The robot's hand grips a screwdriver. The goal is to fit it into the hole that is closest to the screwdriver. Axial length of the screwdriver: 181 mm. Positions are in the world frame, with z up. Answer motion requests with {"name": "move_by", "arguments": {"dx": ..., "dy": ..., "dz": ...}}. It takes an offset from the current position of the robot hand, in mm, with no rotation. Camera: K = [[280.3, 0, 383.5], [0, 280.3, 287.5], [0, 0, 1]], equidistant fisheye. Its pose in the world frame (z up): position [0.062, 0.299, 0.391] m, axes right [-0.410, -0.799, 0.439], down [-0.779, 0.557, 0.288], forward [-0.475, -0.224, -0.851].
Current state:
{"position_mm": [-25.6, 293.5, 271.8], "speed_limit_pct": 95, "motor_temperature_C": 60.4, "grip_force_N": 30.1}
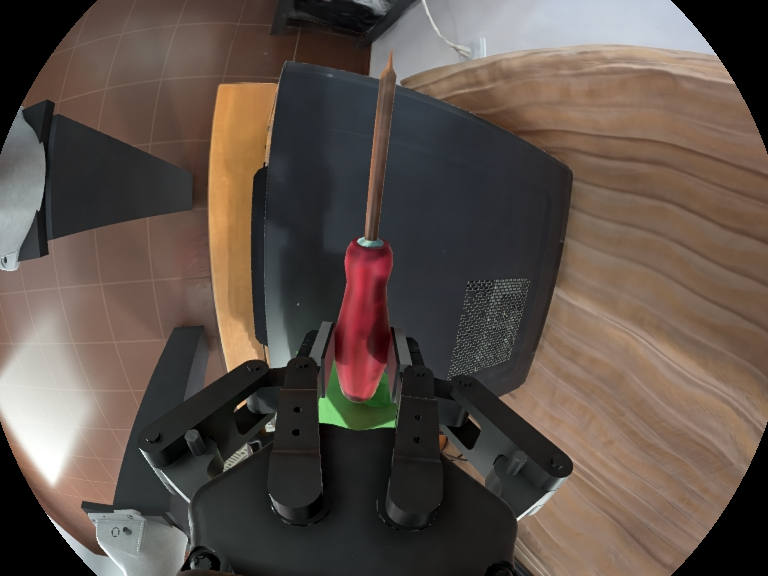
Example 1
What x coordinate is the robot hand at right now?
-25.6
